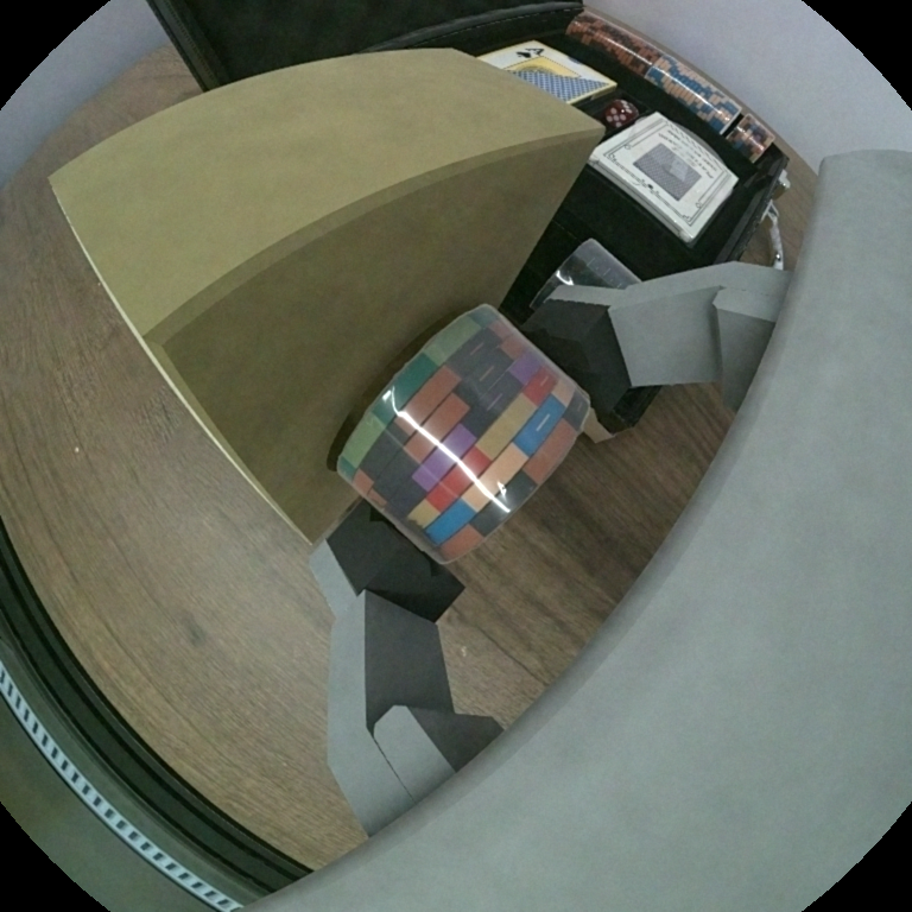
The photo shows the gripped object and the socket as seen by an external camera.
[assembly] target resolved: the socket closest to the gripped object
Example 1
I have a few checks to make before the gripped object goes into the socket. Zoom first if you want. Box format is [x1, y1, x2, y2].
[180, 160, 590, 570]
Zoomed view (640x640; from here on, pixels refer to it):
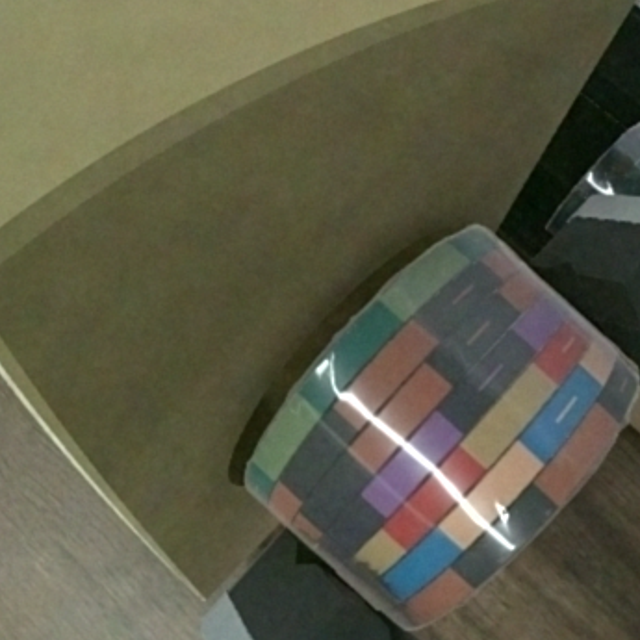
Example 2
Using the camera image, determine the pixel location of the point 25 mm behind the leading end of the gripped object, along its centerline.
(519, 499)
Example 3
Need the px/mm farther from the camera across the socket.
1.7
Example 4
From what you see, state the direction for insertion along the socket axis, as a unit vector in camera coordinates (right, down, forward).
[-0.74, -0.67, 0.01]
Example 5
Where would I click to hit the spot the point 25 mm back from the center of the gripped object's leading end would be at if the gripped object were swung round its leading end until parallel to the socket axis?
(521, 499)
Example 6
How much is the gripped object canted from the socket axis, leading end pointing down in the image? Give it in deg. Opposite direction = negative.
0
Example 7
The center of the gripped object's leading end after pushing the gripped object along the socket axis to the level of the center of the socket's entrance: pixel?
(352, 347)
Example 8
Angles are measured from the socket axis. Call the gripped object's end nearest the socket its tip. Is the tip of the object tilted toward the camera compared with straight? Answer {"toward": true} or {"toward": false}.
{"toward": true}
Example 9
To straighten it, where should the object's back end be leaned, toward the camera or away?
It should be leaned toward the camera.
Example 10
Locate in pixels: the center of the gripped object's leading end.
(362, 356)
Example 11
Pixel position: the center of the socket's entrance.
(351, 360)
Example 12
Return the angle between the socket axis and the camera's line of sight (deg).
78°
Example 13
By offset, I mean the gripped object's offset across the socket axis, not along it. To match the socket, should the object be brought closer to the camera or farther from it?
Farther
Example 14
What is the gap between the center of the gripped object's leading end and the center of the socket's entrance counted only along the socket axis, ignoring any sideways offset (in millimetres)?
2 mm
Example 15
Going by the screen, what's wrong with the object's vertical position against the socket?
It's high
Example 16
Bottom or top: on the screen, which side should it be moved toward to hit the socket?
bottom
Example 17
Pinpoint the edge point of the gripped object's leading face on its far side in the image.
(378, 372)
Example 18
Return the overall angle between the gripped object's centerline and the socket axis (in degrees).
2°
